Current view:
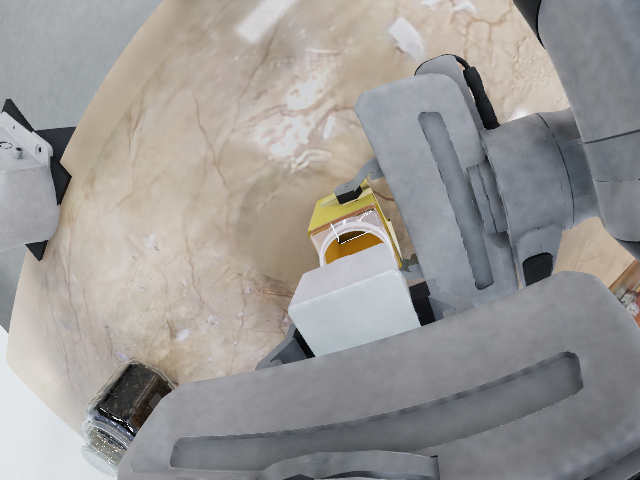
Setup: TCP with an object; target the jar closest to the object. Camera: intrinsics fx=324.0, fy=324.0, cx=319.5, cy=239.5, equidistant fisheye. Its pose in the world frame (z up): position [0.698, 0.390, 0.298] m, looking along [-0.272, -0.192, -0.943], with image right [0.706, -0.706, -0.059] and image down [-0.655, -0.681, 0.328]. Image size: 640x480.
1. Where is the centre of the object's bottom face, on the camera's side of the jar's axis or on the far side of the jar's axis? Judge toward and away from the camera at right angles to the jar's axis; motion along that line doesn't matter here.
far side
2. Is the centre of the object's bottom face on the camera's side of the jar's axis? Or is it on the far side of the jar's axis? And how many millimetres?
far side, 4.6 mm
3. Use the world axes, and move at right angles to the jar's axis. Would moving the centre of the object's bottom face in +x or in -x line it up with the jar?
+x
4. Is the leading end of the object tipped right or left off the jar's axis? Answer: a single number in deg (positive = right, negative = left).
2
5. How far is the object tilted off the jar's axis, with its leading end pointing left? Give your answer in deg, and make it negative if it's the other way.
-2
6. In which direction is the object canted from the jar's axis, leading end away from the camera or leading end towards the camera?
towards
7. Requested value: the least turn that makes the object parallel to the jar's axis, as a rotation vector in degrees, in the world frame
[-2, 4, 0]
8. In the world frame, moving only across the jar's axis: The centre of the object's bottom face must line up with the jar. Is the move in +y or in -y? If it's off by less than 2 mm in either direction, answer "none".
+y
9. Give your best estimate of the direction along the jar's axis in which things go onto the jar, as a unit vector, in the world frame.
[0.00, 0.00, -1.00]
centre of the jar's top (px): [357, 263]
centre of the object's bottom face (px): [360, 295]
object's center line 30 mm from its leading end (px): [361, 328]
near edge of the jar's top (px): [353, 228]
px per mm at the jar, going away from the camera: 1.4
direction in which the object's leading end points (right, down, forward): [0.08, -0.39, 0.92]
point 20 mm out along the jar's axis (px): [358, 277]
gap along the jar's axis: 34.3 mm
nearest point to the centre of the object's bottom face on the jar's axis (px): [360, 288]
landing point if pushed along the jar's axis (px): [357, 270]
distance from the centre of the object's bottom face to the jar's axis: 4.6 mm
